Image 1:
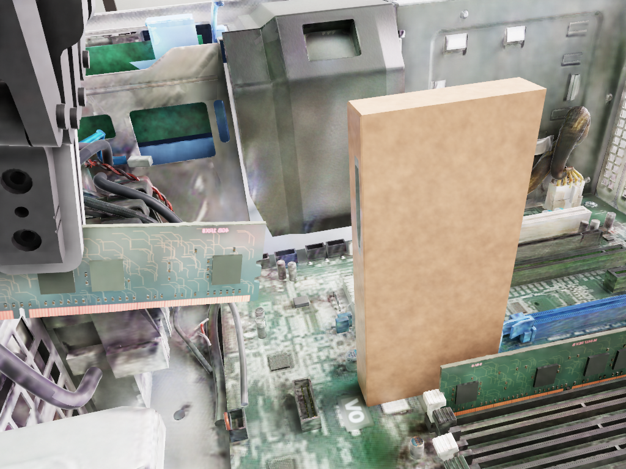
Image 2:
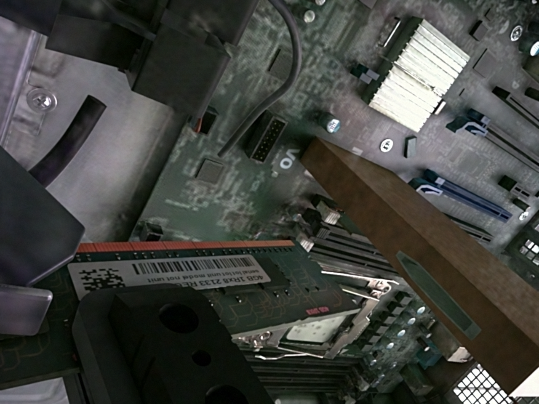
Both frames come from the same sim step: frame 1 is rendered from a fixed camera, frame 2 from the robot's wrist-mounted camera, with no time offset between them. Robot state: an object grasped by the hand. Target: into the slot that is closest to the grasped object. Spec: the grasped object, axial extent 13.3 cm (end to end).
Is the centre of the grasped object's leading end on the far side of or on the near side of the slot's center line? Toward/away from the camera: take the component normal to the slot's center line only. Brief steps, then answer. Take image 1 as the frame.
Image 1: leading end at [261, 262], slot at [358, 209]
Image 2: leading end at [325, 273], slot at [432, 289]
Let g be the gap along the axis, d the offset away from image 1's camera, and s the offset downward in image 1
s ≈ 12.4 mm
In image 1 it looks 34.6 mm out along the axis: 0.97 g + 0.23 d - 0.01 s = 34.6
In image 2 it looks 2.7 mm across the axis (down is positive): -1.0 d + 0.02 s = 2.7
Solving: g = 36.4 mm, d = -2.5 mm
So: near side
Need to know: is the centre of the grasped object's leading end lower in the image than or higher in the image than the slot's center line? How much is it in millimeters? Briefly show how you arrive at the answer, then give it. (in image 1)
Leading end at [261, 262], slot at [358, 209]
Gap along the axis ≈ 36.3 mm
Pushed straight in, it lands at [365, 243]
Its miss has a component of 35.7 px toward the bottom of the picture
Scale that way ≈ 2.88 px/mm
Offset = 35.7 / 2.88 = 12.4 mm
So: 12.4 mm lower
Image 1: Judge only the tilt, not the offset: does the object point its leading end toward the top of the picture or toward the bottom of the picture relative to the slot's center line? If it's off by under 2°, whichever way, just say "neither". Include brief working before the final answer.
Leading end at [261, 262]
50 mm back along its center line: [98, 270]
If it were straight, that would be at [107, 290]
The difference has a component of 22.0 px toward the top of the picture
At about 3.22 px/mm, that's 22.0 / 3.22 = 6.8 mm
Its back end leans asin(6.8 / 50) = 8° that way, so its leading end points toward the bottom of the picture
So: down
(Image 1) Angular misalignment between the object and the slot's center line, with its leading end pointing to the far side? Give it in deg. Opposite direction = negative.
12
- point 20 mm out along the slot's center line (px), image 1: [302, 218]
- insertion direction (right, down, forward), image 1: [0.98, -0.17, 0.13]
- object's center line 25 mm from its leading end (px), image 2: [263, 280]
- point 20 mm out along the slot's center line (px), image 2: [394, 280]
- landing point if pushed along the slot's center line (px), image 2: [400, 290]
